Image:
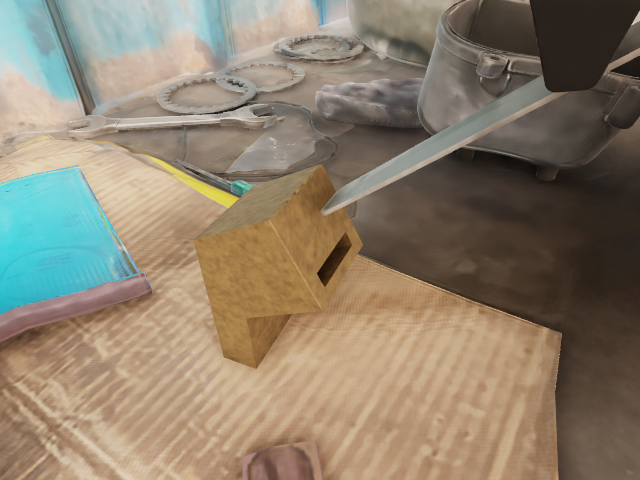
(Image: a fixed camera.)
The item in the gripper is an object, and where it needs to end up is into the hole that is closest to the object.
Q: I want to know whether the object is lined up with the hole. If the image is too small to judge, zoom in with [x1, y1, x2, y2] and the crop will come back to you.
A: [250, 40, 570, 360]
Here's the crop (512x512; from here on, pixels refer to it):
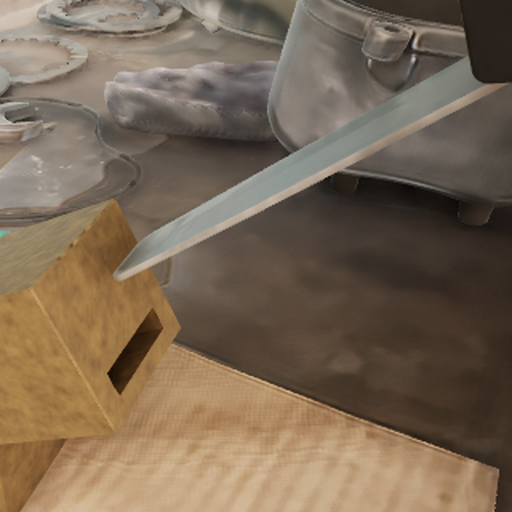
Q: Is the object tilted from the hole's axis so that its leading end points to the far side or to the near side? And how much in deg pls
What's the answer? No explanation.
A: 5 degrees to the far side
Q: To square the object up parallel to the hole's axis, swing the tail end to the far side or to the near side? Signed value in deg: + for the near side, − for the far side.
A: -5
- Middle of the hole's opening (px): (137, 349)
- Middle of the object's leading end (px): (126, 261)
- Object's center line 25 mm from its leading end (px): (202, 220)
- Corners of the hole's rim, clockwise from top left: (152, 306), (163, 327), (119, 396), (106, 374)
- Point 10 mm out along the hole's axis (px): (169, 343)
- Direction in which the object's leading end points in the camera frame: [-0.69, 0.33, 0.64]
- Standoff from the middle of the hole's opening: 2.8 mm
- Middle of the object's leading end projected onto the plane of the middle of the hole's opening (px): (117, 263)
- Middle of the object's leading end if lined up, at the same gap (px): (145, 347)
